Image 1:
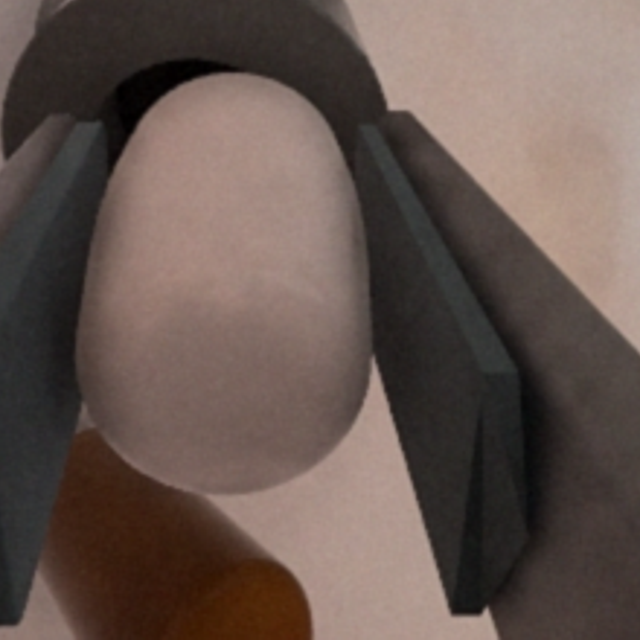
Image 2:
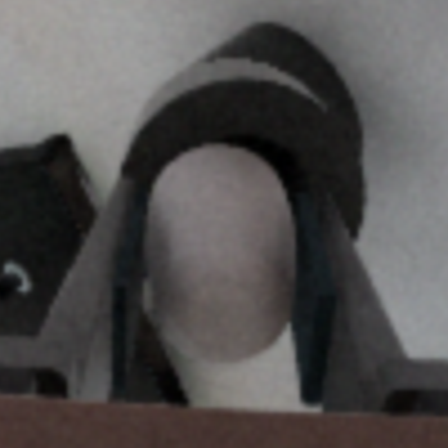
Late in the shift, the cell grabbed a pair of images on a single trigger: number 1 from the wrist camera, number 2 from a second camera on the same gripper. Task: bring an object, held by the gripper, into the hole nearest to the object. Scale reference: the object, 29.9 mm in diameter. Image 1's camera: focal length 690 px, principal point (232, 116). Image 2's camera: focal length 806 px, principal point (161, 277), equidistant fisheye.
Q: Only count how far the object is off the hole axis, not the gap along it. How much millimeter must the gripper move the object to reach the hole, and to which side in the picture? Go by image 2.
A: 5 mm to the right

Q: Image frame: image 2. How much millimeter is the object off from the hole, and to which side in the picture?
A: 5 mm to the left

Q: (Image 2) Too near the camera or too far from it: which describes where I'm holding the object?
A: Too near the camera.

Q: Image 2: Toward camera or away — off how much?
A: 1 mm toward the camera.

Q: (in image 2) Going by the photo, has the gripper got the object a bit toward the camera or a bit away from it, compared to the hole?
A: A bit toward the camera, 1 mm.

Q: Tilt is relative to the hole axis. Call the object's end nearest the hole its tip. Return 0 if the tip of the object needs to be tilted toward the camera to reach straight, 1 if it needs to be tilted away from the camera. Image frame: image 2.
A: 1

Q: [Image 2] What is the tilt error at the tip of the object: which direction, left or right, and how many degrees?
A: Right, 2.7°

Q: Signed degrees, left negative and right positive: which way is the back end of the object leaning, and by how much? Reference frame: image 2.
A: -2.7°

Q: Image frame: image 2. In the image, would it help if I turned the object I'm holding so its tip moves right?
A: No
